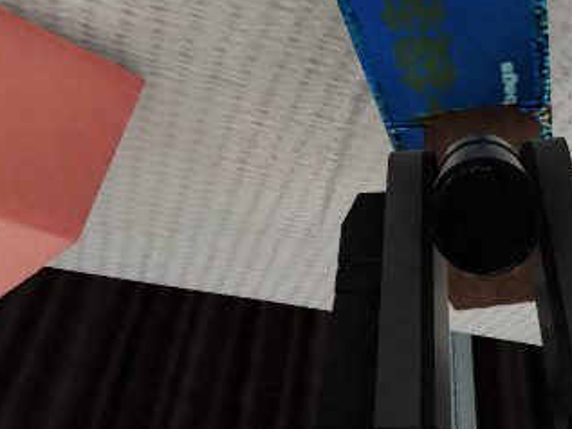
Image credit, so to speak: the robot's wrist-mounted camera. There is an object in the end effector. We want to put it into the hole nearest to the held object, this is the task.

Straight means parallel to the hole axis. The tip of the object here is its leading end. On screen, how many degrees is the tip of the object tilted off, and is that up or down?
9°, up
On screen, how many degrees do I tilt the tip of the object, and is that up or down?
9°, down
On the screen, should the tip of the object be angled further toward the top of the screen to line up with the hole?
No
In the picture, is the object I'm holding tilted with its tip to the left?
Yes
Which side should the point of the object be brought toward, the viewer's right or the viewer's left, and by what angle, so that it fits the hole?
The viewer's right, 2°
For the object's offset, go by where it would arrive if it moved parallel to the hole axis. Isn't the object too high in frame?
Yes
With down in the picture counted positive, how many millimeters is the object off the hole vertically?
-10.9 mm
